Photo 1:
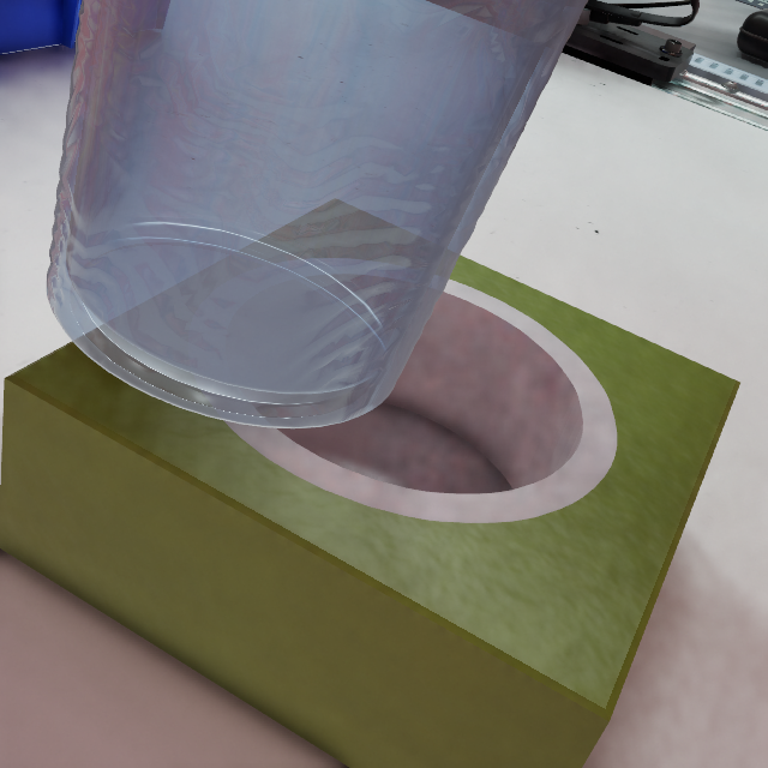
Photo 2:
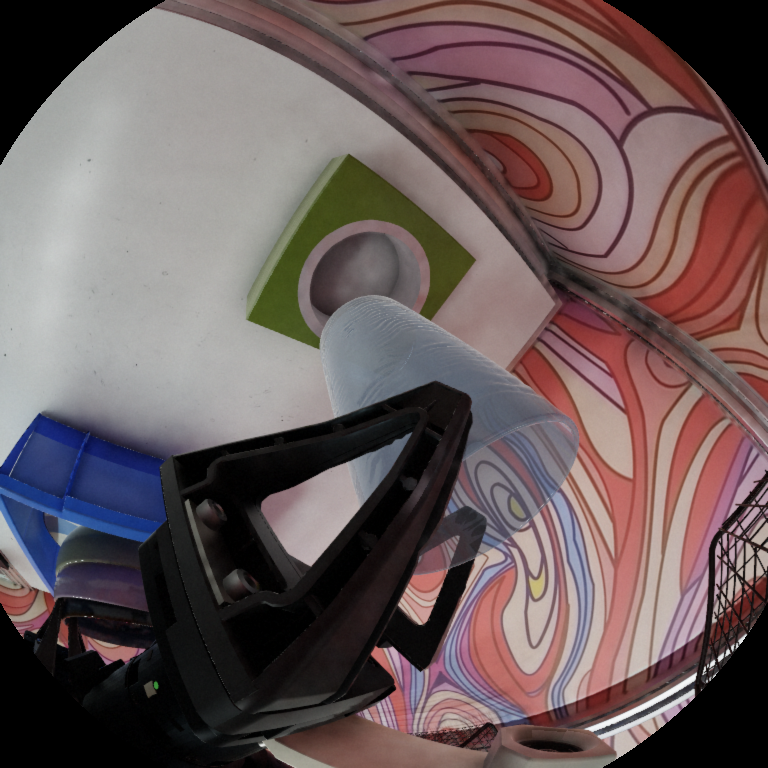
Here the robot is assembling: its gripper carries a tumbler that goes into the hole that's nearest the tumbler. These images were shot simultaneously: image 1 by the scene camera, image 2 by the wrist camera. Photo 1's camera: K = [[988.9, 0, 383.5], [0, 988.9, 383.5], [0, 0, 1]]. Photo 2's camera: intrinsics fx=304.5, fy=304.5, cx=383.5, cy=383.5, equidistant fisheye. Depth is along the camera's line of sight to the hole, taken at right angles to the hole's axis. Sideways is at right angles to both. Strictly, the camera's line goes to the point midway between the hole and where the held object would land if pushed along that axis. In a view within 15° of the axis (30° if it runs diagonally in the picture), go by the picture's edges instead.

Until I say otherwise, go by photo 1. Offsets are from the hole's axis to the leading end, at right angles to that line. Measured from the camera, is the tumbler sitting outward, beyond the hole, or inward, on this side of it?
Inward
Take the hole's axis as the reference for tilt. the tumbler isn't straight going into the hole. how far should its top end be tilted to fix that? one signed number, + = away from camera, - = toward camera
-4°
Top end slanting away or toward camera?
away
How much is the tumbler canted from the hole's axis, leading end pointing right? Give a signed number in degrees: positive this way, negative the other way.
-5
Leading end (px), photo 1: (229, 324)
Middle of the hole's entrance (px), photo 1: (408, 369)
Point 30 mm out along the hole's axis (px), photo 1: (449, 238)
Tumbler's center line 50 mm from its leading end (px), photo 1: (306, 71)
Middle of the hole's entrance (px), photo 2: (368, 289)
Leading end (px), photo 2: (369, 343)
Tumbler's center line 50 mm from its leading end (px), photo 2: (395, 380)
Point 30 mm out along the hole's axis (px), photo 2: (386, 307)
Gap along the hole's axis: 4.8 mm
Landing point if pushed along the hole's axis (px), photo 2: (366, 339)
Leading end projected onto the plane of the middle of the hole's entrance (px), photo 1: (225, 344)
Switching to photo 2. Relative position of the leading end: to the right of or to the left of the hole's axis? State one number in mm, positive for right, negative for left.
-21.3
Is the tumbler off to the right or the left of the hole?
It's off to the left.
